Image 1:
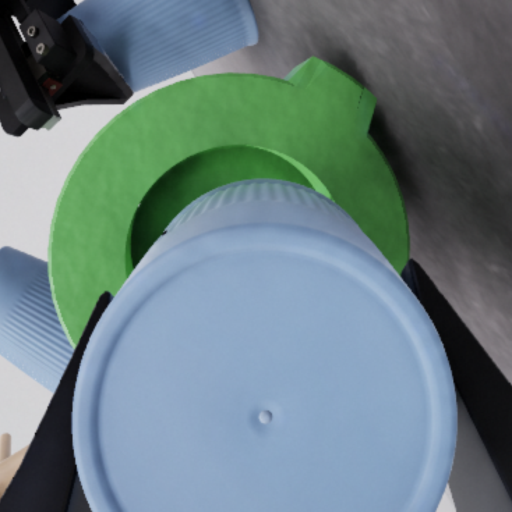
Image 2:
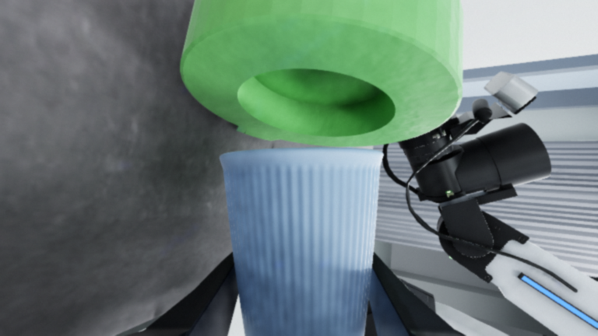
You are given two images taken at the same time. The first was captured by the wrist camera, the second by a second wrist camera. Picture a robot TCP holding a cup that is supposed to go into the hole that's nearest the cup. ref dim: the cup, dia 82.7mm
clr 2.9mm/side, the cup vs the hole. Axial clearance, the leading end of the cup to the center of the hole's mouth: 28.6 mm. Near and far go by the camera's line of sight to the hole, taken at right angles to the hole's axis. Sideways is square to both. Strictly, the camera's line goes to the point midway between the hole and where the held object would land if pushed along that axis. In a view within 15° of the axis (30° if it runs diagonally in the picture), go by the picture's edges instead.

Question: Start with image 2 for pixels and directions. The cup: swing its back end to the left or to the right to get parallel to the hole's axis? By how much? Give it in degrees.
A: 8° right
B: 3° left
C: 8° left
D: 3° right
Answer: C
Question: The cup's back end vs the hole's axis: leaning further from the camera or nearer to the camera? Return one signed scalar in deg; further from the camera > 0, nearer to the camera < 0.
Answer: 9
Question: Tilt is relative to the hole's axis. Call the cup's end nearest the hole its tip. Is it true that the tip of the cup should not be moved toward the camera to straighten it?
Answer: Yes
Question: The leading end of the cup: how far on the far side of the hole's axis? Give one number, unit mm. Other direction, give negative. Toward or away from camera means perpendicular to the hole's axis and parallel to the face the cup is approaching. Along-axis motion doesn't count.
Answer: -8.8
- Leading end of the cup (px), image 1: (263, 297)
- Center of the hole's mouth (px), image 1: (239, 256)
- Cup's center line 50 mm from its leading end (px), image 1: (264, 329)
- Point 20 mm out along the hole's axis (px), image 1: (246, 268)
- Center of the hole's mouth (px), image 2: (314, 112)
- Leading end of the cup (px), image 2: (301, 155)
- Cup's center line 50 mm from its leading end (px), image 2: (302, 250)
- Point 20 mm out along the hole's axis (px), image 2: (310, 145)
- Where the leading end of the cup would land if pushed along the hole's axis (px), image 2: (307, 105)
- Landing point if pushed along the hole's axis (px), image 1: (251, 276)
